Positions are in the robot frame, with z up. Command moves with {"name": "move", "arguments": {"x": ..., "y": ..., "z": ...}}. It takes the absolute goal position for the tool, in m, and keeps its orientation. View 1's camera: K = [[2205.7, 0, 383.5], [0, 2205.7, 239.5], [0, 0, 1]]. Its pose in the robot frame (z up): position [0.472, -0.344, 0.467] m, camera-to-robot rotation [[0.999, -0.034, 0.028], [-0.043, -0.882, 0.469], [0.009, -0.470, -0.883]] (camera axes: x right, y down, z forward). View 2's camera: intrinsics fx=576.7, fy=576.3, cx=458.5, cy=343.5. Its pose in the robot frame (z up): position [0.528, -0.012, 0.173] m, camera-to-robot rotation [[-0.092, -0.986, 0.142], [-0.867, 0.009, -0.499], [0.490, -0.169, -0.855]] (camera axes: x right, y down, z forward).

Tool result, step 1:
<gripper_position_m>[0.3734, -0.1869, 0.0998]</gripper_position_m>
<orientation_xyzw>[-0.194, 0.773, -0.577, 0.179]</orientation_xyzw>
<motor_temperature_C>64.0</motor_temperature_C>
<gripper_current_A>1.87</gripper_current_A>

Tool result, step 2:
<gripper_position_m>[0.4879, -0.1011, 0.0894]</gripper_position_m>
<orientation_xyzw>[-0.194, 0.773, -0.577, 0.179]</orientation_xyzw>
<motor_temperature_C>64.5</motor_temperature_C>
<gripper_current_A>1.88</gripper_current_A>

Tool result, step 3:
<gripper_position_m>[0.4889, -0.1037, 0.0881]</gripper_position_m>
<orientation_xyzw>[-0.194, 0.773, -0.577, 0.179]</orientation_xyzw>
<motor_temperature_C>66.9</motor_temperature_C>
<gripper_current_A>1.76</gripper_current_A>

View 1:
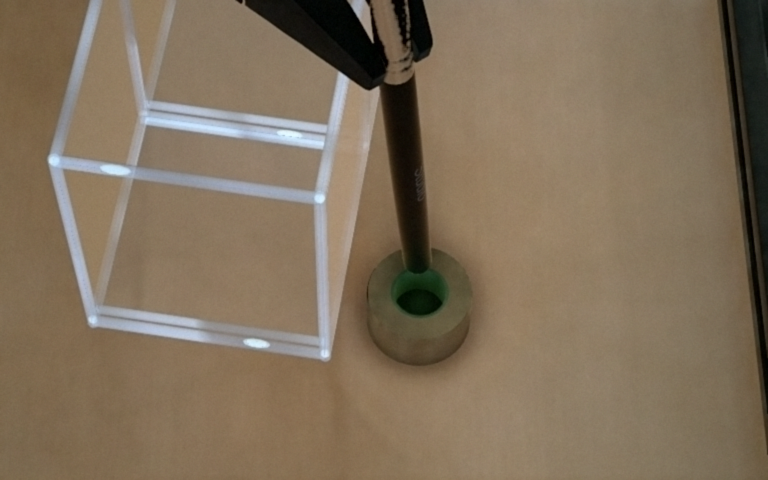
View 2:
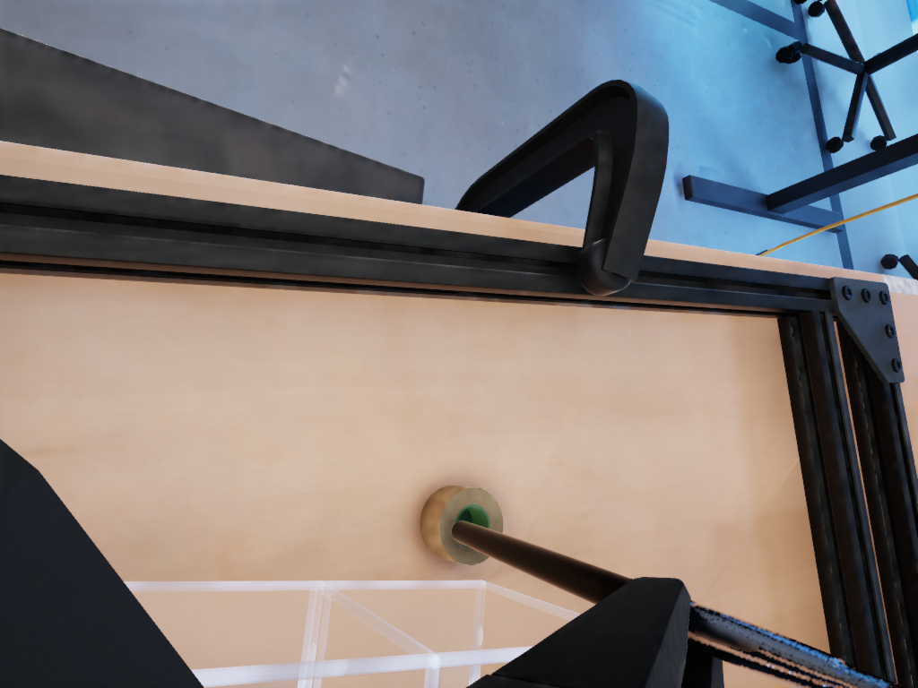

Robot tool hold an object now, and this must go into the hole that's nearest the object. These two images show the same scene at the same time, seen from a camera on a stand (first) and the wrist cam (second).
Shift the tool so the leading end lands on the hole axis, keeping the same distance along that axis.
{"name": "move", "arguments": {"x": 0.4890, "y": -0.1101, "z": 0.0881}}
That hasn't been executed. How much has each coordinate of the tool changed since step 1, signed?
[0.1155, 0.0832, -0.0117]
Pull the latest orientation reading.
[-0.194, 0.773, -0.577, 0.179]
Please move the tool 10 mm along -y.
{"name": "move", "arguments": {"x": 0.4889, "y": -0.1137, "z": 0.0881}}
